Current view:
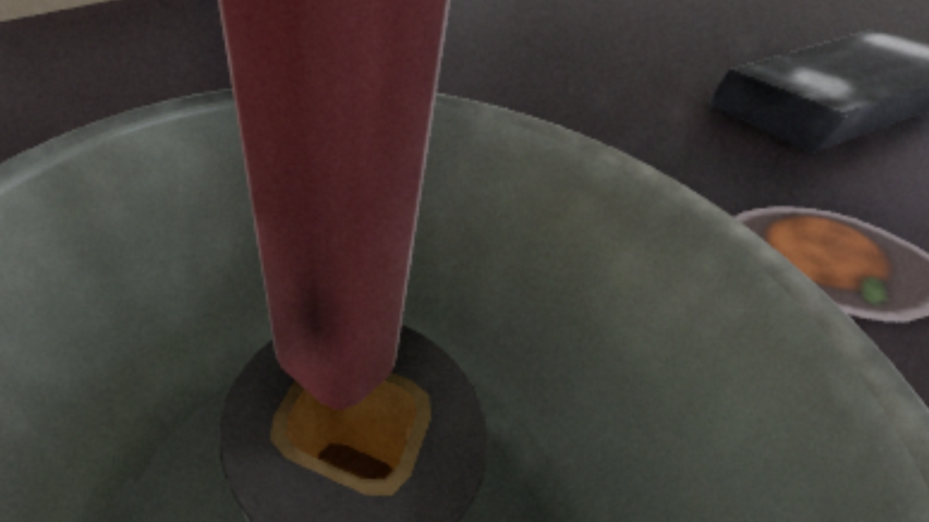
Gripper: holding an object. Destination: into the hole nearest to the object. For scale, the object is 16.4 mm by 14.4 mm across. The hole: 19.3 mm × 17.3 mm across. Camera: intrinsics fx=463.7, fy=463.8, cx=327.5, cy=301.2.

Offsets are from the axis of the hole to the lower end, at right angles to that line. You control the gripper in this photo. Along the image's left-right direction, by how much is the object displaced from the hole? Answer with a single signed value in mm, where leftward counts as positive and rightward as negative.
+2.7 mm
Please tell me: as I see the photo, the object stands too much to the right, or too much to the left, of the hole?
Too much to the left
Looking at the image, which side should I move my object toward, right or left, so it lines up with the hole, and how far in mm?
Right, 2.7 mm
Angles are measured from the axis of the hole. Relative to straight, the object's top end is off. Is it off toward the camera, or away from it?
away
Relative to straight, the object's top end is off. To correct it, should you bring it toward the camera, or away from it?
toward
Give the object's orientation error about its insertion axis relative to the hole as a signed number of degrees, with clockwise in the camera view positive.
20°
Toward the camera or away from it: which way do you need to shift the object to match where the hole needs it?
Toward
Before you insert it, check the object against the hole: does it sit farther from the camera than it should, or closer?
Farther
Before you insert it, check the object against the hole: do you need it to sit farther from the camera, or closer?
Closer
